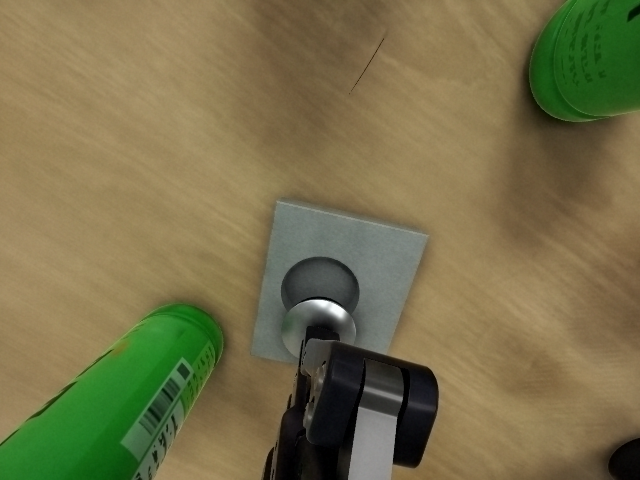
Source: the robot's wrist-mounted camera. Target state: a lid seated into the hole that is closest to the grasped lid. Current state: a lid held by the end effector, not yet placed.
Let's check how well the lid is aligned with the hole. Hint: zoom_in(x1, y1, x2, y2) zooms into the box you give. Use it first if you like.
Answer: zoom_in(210, 220, 410, 420)
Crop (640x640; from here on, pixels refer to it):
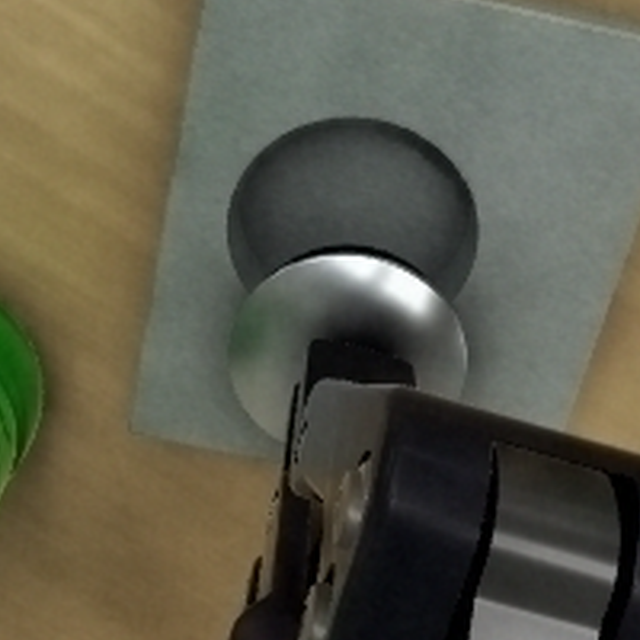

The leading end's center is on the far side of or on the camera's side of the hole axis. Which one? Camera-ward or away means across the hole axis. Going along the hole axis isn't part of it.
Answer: Far side
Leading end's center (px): [348, 337]
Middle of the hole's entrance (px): [352, 235]
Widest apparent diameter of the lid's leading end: 207 px
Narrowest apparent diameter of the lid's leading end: 179 px
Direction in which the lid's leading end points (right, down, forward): [0.02, -0.27, 0.96]
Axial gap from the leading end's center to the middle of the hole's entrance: 1.5 mm
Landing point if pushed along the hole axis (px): [348, 333]
